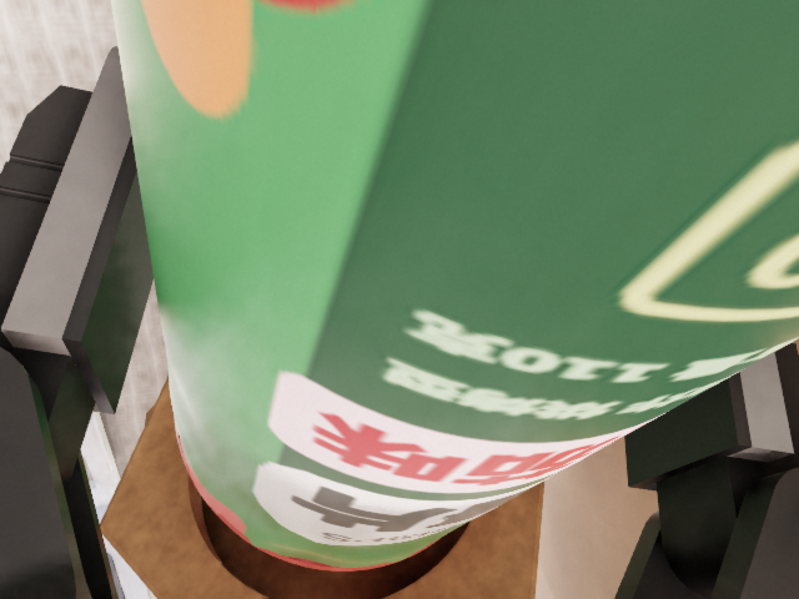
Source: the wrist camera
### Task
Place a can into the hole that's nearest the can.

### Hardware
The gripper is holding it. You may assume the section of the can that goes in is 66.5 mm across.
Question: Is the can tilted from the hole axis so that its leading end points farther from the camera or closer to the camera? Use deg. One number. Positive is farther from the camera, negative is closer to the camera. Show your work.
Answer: Leading end at [343, 399]
50 mm back along its center line: [402, 283]
If it were straight, that would be at [304, 238]
The difference has a component of 56.9 px closer to the camera
At about 5.29 px/mm, that's 56.9 / 5.29 = 10.8 mm
Its rear end leans asin(10.8 / 50) = 12° that way, so its leading end points farther from the camera
Final answer: 12
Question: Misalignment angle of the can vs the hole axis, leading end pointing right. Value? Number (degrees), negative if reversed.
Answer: -13
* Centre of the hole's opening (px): [336, 449]
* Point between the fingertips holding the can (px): [428, 167]
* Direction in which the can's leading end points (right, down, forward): [-0.24, 0.46, 0.86]
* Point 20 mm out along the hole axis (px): [324, 409]
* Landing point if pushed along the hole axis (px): [355, 444]
